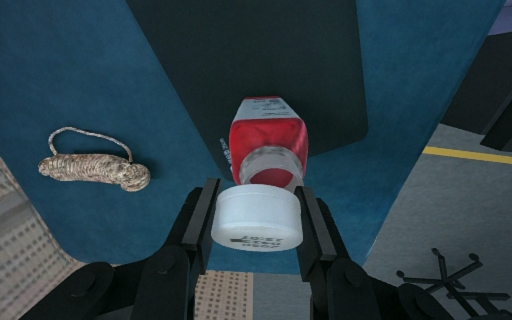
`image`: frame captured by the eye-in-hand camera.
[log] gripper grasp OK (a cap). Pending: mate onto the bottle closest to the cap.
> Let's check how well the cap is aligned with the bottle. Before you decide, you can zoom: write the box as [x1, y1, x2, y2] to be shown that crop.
[190, 140, 340, 290]
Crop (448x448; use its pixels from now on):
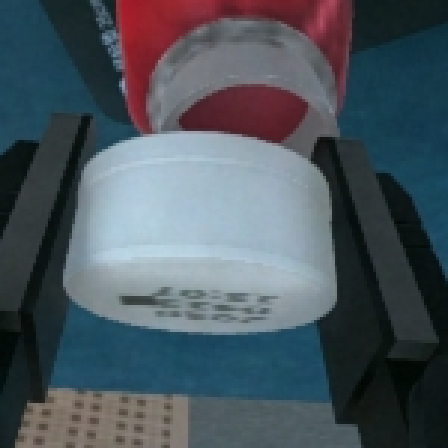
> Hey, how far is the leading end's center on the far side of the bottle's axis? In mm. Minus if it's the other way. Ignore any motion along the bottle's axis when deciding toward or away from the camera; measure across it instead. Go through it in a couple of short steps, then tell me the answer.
Leading end at (203, 194), bottle at (248, 155)
Gap along the axis ≈ 10.9 mm
Pushed straight on, it lands at (203, 153)
Its miss has a component of 4.5 px nearer to the camera
Scale that way ≈ 4.4 px/mm
Offset = 4.5 / 4.4 = 1.0 mm
Final answer: -1.0
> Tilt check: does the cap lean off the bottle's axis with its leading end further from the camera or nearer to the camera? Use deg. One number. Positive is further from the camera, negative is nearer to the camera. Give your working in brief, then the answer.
If it were straight, the cap would be seen about 41° from end-on
It's seen about 66° from end-on
Its back end leans 66 - 41 = 25° further from the camera, so its leading end points nearer to the camera
Final answer: -25
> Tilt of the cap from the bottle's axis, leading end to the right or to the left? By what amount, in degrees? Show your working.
Leading end at (203, 194)
10 mm back along its center line: (200, 255)
If it were straight, that would be at (203, 240)
The difference has a component of 5.0 px to the left
At about 6.65 px/mm, that's 5.0 / 6.65 = 0.8 mm
Its back end leans asin(0.8 / 10) = 5° that way, so its leading end points to the right
Final answer: 5 deg right
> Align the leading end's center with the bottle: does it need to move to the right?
yes
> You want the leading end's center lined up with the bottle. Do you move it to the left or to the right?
right
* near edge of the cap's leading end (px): (188, 130)
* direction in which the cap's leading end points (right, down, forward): [0.05, -0.78, 0.63]
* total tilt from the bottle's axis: 24 deg
